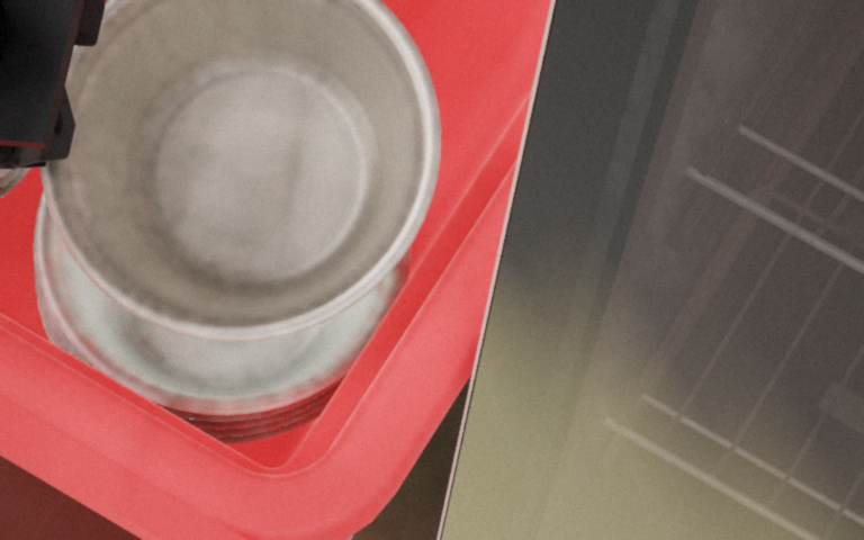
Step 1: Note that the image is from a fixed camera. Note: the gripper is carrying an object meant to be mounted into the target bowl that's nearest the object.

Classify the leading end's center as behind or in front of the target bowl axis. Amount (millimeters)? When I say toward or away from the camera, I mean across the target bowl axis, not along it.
Behind, 8 mm
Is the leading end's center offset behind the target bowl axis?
Yes
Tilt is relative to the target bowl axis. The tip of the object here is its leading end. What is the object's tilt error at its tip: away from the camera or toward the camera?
The tip is off by 12.1° away from the camera.
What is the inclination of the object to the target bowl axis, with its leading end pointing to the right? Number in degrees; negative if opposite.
7.2
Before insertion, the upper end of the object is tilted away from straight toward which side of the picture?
Left
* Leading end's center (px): [256, 174]
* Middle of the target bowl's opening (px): [225, 237]
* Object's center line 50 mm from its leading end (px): [240, 144]
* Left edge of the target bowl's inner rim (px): [51, 232]
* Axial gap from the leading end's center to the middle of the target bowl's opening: 44 mm
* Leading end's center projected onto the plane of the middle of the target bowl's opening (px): [254, 220]
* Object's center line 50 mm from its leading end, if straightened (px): [258, 118]
